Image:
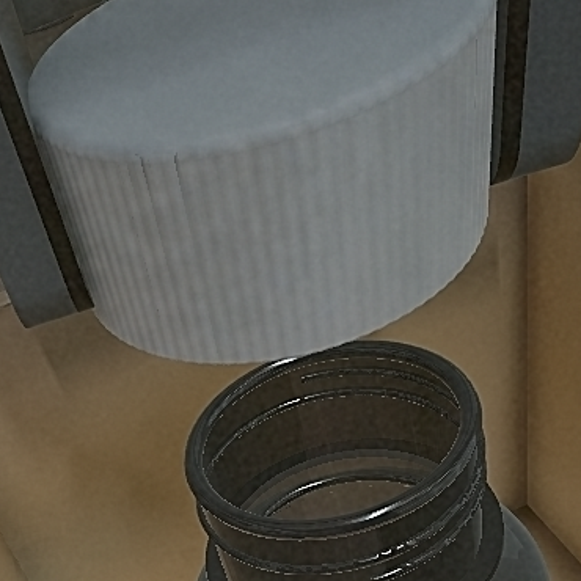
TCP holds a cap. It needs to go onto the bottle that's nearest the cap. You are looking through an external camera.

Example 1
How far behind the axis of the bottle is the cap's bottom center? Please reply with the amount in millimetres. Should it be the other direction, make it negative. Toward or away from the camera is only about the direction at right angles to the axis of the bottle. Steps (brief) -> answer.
Bottom at (275, 237), bottle at (323, 424)
Gap along the axis ≈ 22.9 mm
Pushed straight on, it lands at (315, 427)
Its miss has a component of 1.5 px toward the viewer
Scale that way ≈ 5.62 px/mm
Offset = 1.5 / 5.62 = 0.3 mm
Final answer: -0.3
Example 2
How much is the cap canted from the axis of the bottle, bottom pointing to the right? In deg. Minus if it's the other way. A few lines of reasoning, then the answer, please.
Bottom at (275, 237)
10 mm back along its center line: (259, 130)
If it were straight, that would be at (252, 129)
The difference has a component of 6.7 px to the right
At about 12.2 px/mm, that's 6.7 / 12.2 = 0.5 mm
Its tail end leans asin(0.5 / 10) = 3° that way, so its bottom points to the left
Final answer: -3
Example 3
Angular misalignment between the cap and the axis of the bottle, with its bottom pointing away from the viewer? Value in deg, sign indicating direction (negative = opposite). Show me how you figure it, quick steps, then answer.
Bottom at (275, 237)
10 mm back along its center line: (259, 130)
If it were straight, that would be at (252, 129)
The difference has a component of 3.3 px toward the viewer
At about 4.6 px/mm, that's 3.3 / 4.6 = 0.7 mm
Its tail end leans asin(0.7 / 10) = 4° that way, so its bottom points away from the viewer
Final answer: 4
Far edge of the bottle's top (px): (306, 343)
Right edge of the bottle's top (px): (479, 387)
